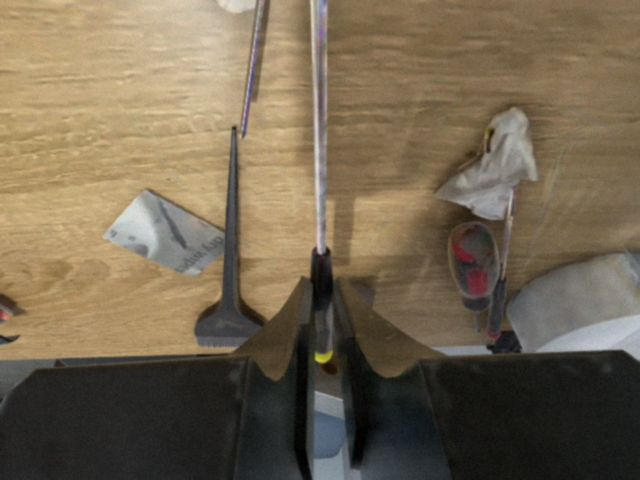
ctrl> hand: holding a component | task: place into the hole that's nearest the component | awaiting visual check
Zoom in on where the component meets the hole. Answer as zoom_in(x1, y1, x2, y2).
zoom_in(280, 290, 380, 390)
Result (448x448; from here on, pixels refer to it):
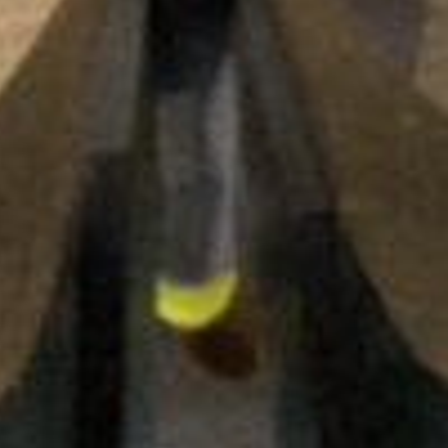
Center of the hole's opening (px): x=229, y=329
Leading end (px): x=189, y=286
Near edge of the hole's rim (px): x=214, y=375
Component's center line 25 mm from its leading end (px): x=188, y=190
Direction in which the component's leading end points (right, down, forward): [0.01, 0.64, 0.77]
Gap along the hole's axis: 8.3 mm
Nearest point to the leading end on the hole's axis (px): x=240, y=302
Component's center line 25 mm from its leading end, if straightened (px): x=219, y=191
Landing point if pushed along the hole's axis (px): x=180, y=314
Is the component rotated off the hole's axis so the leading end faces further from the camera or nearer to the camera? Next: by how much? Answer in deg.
3° further
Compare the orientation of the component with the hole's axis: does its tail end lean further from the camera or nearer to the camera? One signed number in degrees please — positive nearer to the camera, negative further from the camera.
3
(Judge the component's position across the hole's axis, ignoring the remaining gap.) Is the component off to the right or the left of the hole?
It's off to the left.
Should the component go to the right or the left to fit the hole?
It should go to the right.
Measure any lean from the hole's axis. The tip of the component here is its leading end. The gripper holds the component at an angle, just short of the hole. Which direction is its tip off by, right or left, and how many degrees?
Right, 7 degrees
